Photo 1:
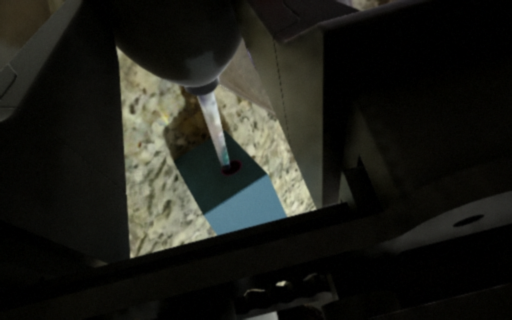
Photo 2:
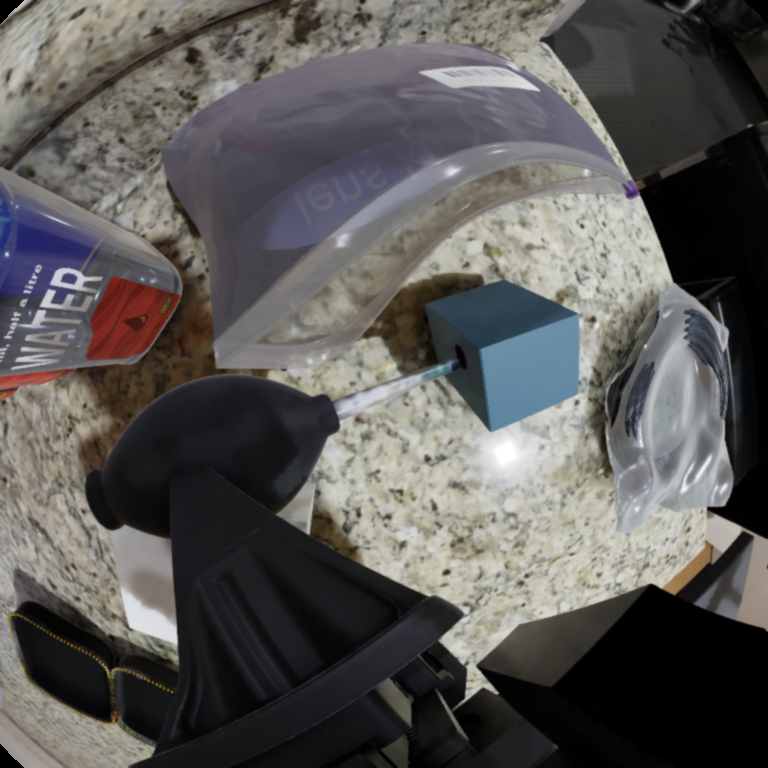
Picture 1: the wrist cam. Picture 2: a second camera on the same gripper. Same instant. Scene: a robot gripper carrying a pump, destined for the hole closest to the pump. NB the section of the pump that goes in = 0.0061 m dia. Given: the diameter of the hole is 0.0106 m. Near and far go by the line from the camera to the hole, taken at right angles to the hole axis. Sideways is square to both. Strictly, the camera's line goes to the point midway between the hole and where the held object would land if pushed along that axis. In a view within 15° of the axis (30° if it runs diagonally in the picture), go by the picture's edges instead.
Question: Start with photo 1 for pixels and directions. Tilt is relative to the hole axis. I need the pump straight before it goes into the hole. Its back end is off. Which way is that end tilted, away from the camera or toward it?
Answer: Toward the camera.
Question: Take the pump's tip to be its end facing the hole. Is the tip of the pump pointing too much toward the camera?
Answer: No
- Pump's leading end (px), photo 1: (226, 168)
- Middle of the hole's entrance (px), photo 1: (231, 167)
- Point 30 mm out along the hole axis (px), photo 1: (208, 124)
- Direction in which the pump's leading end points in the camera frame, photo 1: [0.12, 0.64, 0.75]
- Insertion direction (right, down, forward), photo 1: [0.33, 0.72, 0.61]
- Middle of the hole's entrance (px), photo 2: (460, 357)
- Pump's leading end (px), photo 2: (459, 362)
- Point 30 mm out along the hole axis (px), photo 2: (390, 382)
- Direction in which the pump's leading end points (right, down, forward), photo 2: [0.88, -0.34, 0.32]
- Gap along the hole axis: 0.9 mm
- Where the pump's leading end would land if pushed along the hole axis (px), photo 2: (461, 361)
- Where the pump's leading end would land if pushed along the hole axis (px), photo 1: (227, 169)
